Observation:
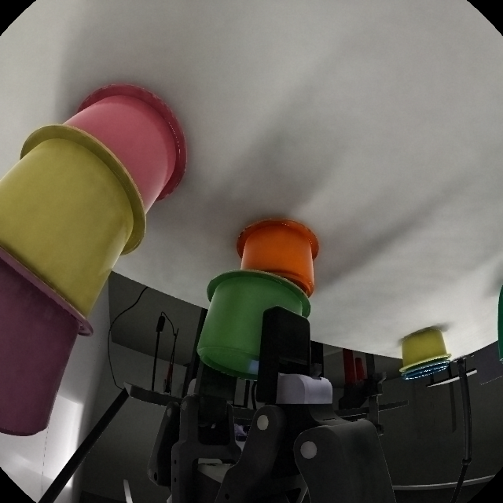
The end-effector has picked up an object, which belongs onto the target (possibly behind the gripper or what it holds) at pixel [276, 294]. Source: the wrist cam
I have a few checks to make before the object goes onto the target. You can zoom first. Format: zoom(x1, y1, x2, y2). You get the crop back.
zoom(200, 230, 370, 400)
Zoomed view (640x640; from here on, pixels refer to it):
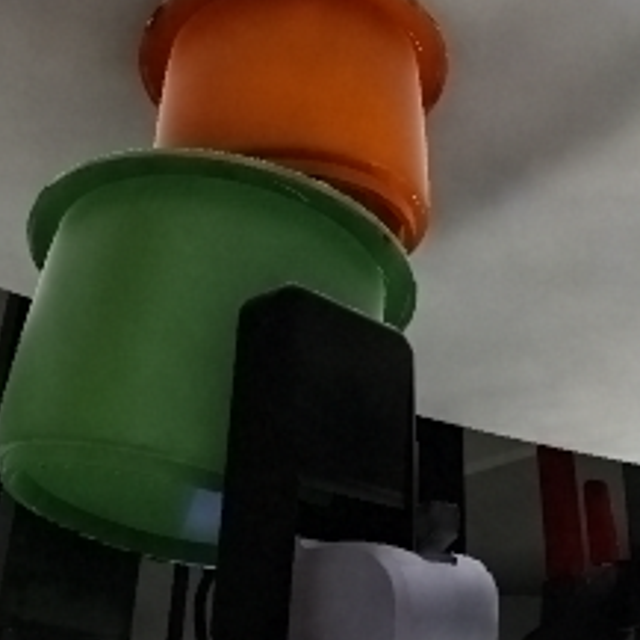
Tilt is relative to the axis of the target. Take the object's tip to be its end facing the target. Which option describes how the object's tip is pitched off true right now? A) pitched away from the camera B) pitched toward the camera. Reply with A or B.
A
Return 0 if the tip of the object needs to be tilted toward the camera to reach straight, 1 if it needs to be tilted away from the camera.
0
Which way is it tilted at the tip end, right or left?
right
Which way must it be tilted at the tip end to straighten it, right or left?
left
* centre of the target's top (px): [287, 243]
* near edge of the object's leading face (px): [222, 145]
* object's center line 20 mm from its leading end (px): [188, 401]
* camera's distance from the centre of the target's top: 12.4 cm
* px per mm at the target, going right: 7.0
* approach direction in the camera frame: [0.09, -0.77, 0.63]
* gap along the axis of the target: 5.8 mm
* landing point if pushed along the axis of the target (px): [222, 236]
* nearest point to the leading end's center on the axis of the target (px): [285, 279]
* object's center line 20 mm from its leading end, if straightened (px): [207, 409]
